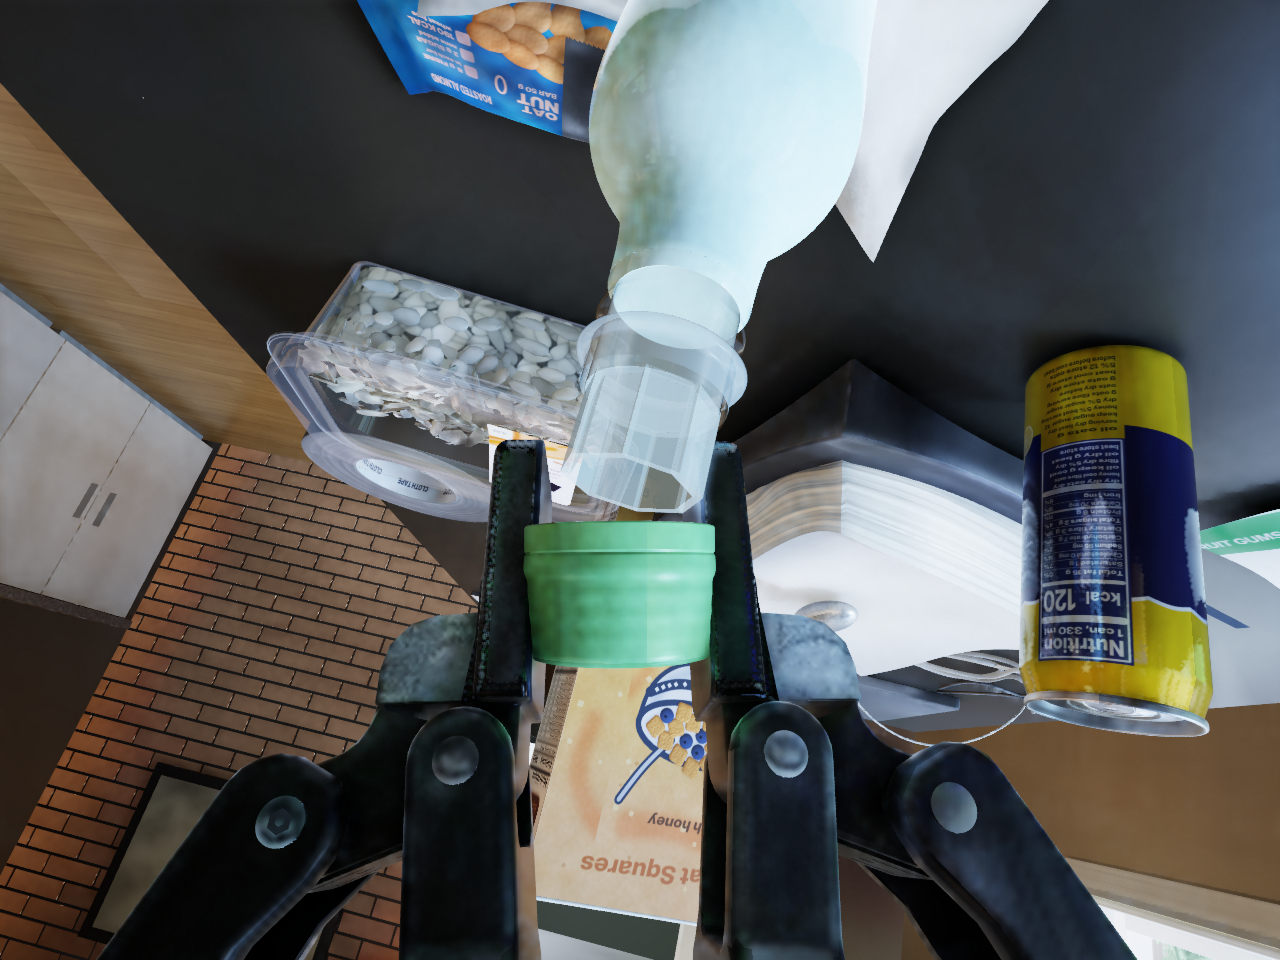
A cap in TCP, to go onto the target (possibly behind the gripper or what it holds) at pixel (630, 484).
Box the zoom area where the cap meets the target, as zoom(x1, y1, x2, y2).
zoom(470, 420, 770, 720)
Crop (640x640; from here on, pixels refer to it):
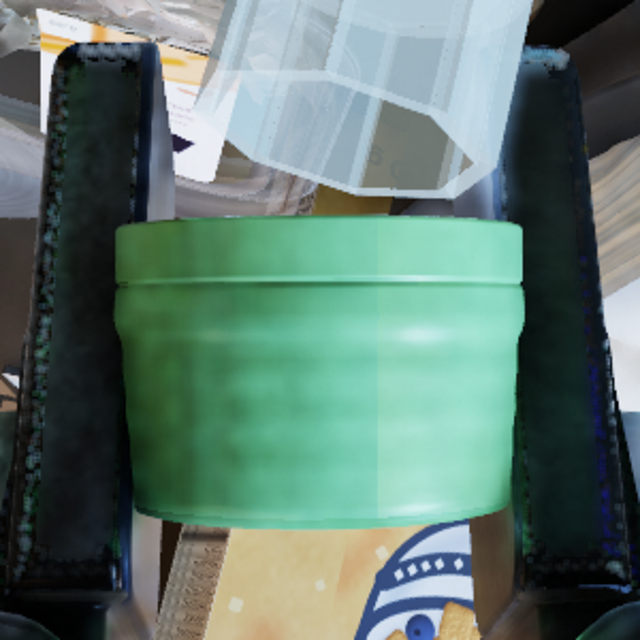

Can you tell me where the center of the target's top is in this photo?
(341, 138)

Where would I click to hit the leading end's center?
(319, 228)

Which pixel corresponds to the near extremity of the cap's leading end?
(338, 214)

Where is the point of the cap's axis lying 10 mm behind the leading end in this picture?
(320, 385)

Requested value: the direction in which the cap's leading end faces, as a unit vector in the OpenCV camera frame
[-0.01, -0.99, 0.13]

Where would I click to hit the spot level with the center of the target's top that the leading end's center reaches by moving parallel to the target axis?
(343, 135)

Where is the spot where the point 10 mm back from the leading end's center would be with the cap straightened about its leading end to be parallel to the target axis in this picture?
(280, 377)

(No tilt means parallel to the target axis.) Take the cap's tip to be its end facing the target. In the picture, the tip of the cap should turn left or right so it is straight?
right

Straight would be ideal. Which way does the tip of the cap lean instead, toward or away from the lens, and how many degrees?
Toward the lens, 14°

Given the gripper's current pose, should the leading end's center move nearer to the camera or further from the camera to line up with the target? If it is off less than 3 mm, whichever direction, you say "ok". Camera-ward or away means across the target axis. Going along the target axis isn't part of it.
ok

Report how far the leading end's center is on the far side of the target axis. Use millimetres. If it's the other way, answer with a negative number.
-0.6
